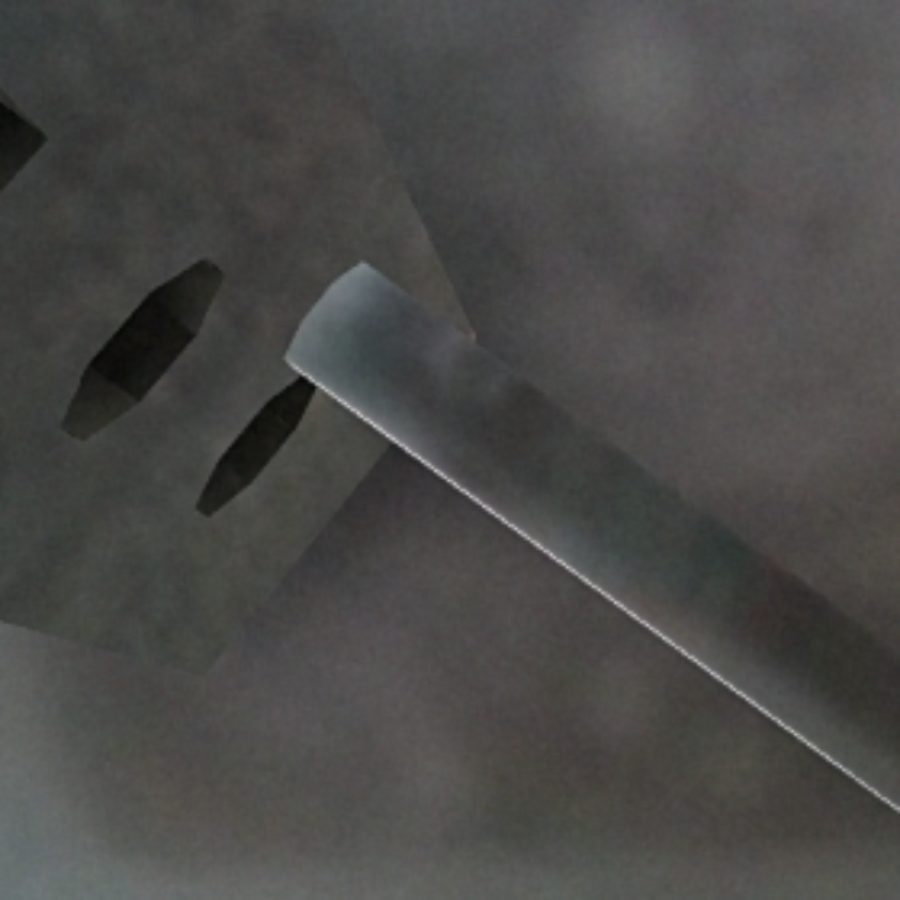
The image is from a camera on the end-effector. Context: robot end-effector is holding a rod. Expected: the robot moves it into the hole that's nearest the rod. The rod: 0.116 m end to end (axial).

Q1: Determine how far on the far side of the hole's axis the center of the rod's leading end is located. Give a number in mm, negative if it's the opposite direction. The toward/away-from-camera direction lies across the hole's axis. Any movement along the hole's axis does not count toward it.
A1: 3
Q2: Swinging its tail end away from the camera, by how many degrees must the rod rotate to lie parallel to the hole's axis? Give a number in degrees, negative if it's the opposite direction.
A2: 0
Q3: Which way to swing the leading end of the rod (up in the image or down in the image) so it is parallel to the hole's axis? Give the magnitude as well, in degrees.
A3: up, 1 deg
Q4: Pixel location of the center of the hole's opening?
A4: (144, 349)
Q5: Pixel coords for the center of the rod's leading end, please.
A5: (327, 314)
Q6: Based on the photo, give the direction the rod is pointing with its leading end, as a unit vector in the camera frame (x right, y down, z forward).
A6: [-0.82, -0.57, 0.10]
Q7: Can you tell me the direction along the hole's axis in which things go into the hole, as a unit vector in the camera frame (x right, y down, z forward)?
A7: [-0.81, -0.58, 0.10]
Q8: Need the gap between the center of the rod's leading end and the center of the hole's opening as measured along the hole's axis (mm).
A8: 4 mm
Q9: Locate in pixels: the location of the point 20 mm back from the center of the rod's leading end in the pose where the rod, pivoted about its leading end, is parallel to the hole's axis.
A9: (763, 640)
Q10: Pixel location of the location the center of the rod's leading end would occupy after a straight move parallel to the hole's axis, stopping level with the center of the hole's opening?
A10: (251, 256)
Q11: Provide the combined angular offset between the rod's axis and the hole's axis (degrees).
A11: 1 deg
